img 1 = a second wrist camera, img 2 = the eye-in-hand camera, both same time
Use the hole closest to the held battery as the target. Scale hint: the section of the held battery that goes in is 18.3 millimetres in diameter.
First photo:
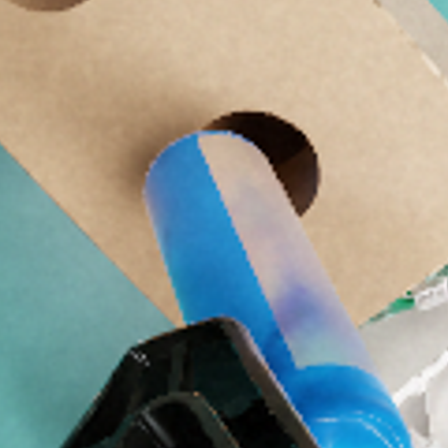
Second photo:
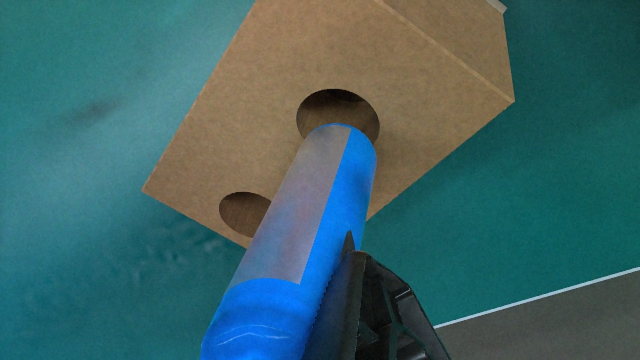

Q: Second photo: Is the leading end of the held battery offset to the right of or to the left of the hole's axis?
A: Right
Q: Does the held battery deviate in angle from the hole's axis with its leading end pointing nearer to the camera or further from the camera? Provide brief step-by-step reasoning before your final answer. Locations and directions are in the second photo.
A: Leading end at (338, 157)
50 mm back along its center line: (290, 297)
If it were straight, that would be at (291, 349)
The difference has a component of 40.4 px nearer to the camera
At about 3.16 px/mm, that's 40.4 / 3.16 = 12.8 mm
Its back end leans asin(12.8 / 50) = 15° that way, so its leading end points further from the camera
Answer: Further
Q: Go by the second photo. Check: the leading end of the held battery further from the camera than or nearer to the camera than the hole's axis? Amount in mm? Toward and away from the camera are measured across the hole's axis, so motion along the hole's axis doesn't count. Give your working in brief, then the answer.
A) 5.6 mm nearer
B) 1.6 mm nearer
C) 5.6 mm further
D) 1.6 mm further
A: The second photo: leading end at (338, 157), hole at (337, 124)
The first photo: leading end at (206, 184), hole at (250, 174)
Let g be the gap along the axis, d the offset away from the second photo's camera, and s the offset to the right in the second photo
s ≈ 2.2 mm
In the second photo it looks 7.4 mm out along the axis: 0.62 g + 0.78 d - 0.01 s = 7.4
In the first photo it looks -6.0 mm across the axis (right is positive): -0.92 d - 0.39 s = -6.0
Solving: g = 4.9 mm, d = 5.6 mm
Answer: C
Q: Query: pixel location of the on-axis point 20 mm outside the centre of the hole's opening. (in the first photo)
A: (246, 237)
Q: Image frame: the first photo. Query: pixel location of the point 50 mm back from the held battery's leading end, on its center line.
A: (296, 394)
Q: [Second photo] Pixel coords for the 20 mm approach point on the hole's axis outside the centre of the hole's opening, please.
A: (322, 182)
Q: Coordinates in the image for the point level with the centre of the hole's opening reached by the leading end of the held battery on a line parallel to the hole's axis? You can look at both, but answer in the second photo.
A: (341, 144)
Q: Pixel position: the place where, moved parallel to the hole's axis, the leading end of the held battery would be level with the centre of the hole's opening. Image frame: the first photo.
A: (208, 170)
